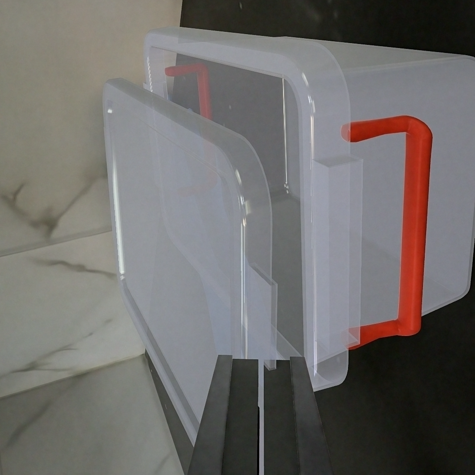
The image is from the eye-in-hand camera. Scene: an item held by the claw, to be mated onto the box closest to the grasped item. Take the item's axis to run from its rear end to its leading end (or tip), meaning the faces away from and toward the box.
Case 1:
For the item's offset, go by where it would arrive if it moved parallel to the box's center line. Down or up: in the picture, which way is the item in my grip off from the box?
down
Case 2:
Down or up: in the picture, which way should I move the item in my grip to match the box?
up
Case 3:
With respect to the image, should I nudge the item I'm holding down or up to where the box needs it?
up
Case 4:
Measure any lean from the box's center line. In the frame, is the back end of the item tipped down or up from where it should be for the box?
up
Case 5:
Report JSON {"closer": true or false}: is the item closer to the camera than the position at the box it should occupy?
{"closer": true}
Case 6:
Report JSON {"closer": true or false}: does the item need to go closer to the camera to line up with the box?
{"closer": false}
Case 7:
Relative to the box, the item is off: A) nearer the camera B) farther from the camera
A
